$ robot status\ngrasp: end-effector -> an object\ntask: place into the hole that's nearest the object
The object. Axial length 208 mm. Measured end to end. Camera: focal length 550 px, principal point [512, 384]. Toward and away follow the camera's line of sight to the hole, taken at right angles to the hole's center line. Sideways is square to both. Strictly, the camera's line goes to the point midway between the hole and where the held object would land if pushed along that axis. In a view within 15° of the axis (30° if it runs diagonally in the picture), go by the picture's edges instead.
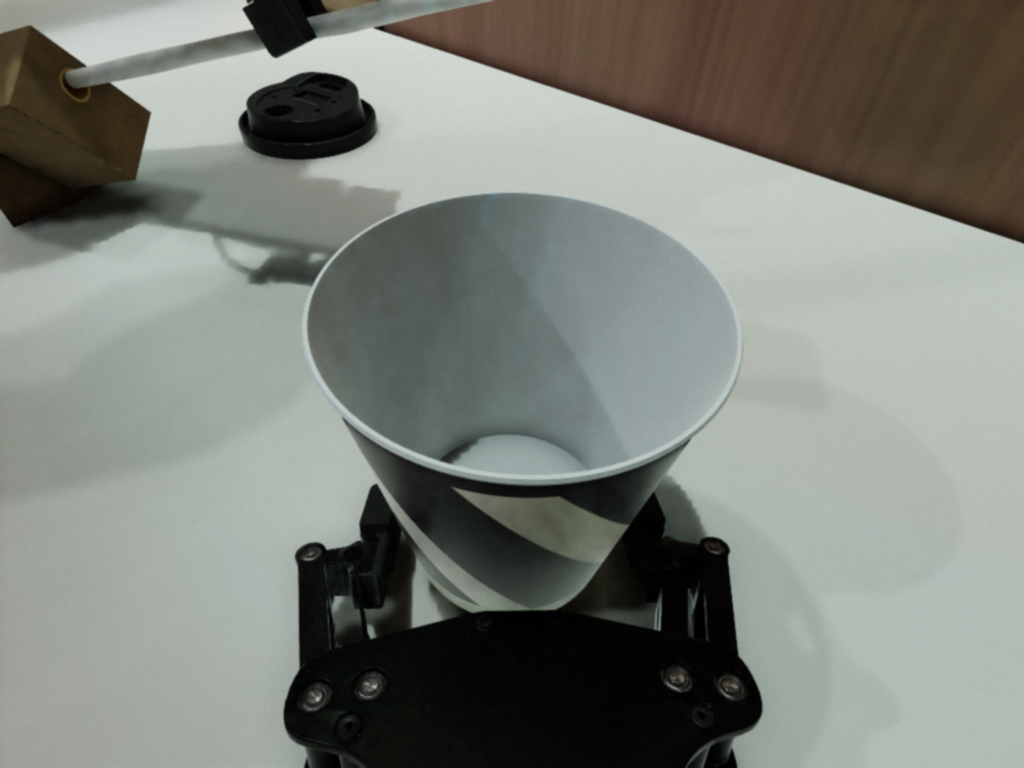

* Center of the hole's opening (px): [75, 85]
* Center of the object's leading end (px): [73, 79]
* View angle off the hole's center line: 39.0°
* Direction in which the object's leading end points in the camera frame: [-0.95, -0.02, 0.31]
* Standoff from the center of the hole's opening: 0.0005 m
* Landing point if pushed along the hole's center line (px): [73, 79]
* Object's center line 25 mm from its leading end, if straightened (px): [112, 70]
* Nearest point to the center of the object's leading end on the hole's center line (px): [76, 85]
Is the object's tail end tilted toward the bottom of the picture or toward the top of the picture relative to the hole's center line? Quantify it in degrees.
0.3° down
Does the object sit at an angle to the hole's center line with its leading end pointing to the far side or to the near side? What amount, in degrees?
0.4° to the near side
